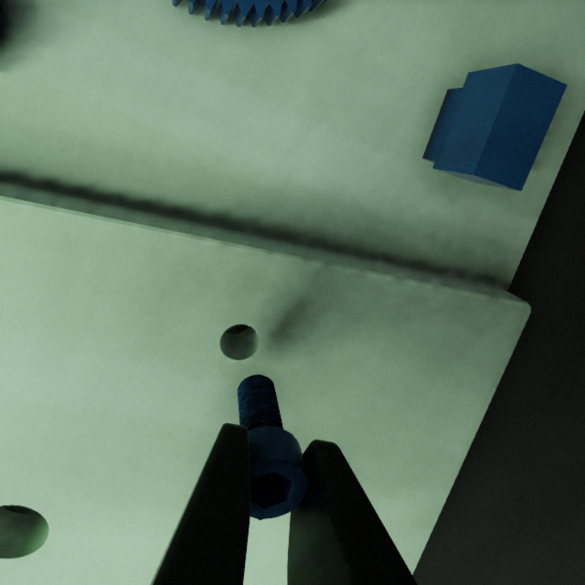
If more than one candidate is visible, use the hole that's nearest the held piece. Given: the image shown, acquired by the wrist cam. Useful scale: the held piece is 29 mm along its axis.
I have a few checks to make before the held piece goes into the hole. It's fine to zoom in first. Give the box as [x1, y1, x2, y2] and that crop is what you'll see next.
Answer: [80, 270, 340, 530]
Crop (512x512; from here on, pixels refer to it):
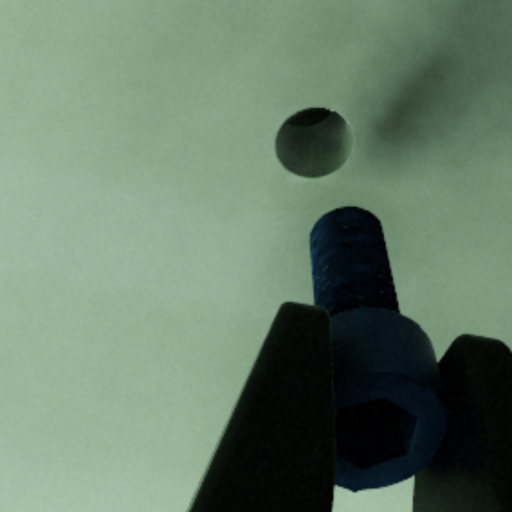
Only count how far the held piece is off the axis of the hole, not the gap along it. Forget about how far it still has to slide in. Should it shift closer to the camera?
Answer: Yes
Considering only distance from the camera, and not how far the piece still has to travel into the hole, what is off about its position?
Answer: It is too far from the camera
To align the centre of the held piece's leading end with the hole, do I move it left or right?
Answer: left
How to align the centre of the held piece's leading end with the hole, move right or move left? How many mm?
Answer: 0.9 mm left
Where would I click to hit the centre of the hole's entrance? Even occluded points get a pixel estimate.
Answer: (315, 143)
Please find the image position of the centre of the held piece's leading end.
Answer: (346, 234)
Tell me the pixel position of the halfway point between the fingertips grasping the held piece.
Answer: (362, 350)
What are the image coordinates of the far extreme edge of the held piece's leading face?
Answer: (353, 264)
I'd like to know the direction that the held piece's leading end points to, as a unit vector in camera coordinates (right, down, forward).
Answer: [-0.15, -0.37, 0.92]
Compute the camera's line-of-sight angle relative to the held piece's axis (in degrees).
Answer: 34.1
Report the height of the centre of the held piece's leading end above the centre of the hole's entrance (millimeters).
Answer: 9.8
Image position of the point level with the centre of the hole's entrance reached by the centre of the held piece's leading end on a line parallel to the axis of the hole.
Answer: (334, 190)
